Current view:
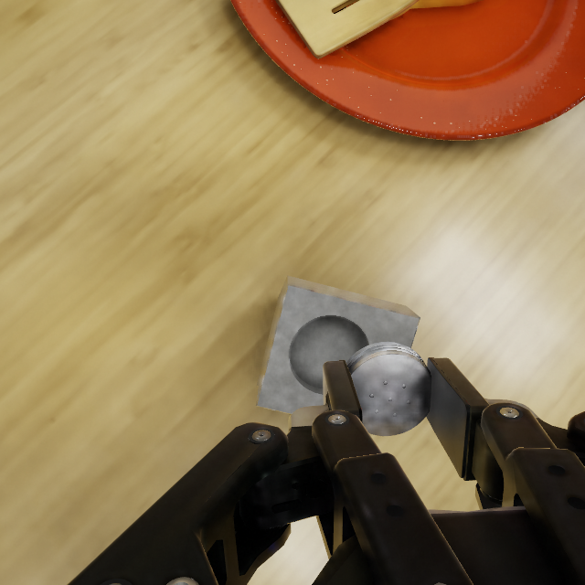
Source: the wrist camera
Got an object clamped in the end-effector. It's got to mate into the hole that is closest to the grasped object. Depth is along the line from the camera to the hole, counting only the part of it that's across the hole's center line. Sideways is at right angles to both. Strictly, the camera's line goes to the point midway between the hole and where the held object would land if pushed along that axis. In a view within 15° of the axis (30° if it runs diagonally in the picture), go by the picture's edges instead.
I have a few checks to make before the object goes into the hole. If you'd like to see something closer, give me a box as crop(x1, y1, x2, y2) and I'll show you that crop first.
crop(240, 220, 520, 500)
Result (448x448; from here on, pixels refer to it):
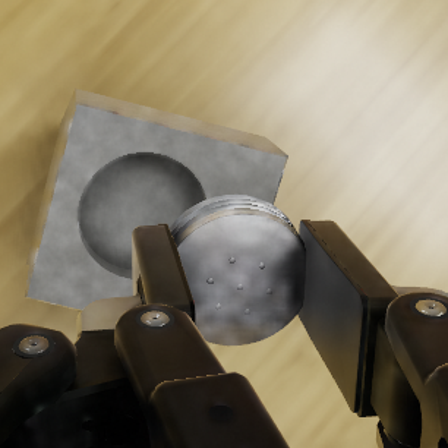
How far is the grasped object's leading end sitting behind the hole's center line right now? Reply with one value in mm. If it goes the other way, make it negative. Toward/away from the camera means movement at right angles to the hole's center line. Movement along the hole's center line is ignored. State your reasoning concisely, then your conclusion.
Leading end at [229, 261], hole at [143, 217]
Gap along the axis ≈ 31.4 mm
Pushed straight in, it lands at [205, 218]
Its miss has a component of 24.9 px away from the viewer
Scale that way ≈ 3.88 px/mm
Offset = 24.9 / 3.88 = 6.4 mm
Answer: +6.4
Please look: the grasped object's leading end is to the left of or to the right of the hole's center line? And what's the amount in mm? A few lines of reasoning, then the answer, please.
Leading end at [229, 261], hole at [143, 217]
Gap along the axis ≈ 31.4 mm
Pushed straight in, it lands at [205, 218]
Its miss has a component of 57.1 px to the right
Scale that way ≈ 4.04 px/mm
Offset = 57.1 / 4.04 = 14.1 mm
Answer: 14.1 mm right
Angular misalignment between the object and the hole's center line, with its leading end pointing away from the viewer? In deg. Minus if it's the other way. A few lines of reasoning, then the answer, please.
If it were straight, the object would be seen about 22° from end-on
It's seen about 30° from end-on
Its back end leans 30 - 22 = 8° away from the viewer, so its leading end points toward the viewer
Answer: -8
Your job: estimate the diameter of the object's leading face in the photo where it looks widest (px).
145
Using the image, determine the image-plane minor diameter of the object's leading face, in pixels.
128
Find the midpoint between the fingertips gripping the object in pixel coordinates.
[232, 261]
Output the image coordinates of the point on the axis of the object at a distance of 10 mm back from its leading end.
[239, 285]
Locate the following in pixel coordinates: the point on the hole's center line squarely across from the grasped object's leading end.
[155, 260]
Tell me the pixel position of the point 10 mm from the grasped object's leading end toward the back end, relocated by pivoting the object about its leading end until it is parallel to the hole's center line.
[239, 278]
